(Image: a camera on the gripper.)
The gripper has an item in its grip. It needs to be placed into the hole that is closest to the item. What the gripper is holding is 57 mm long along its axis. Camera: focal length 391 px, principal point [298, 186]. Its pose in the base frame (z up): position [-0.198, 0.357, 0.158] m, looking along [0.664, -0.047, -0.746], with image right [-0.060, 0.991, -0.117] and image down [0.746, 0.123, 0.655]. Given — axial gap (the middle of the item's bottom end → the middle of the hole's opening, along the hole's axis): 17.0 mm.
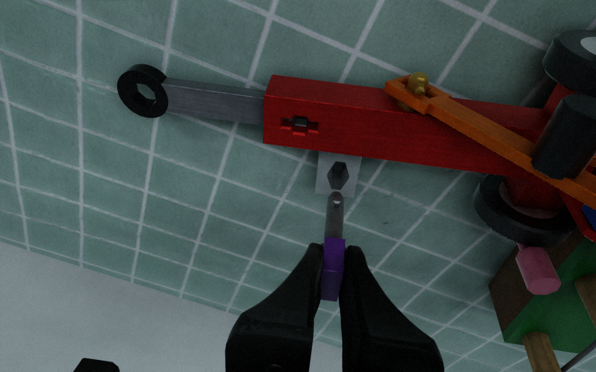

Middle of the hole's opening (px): [338, 176]
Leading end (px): [336, 193]
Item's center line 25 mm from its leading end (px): [333, 229]
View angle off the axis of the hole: 40 degrees
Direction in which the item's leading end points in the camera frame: [0.12, -0.70, 0.71]
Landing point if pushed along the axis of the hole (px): [337, 173]
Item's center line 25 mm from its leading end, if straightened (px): [334, 227]
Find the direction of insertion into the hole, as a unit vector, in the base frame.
[0.00, 0.00, -1.00]
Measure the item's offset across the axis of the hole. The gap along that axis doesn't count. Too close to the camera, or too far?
Too close.
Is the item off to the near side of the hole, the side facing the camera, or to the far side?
near
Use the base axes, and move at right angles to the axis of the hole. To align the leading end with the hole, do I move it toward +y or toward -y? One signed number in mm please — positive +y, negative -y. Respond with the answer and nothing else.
1
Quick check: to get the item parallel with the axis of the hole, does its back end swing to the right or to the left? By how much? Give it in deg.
0 degrees
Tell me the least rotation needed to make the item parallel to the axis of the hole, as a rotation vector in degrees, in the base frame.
[0, -3, 0]
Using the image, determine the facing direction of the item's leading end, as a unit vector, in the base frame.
[-0.06, 0.00, -1.00]
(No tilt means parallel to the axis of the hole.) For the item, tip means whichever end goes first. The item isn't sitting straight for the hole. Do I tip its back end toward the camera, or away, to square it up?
Toward
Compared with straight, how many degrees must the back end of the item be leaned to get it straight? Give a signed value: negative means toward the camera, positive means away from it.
-3°
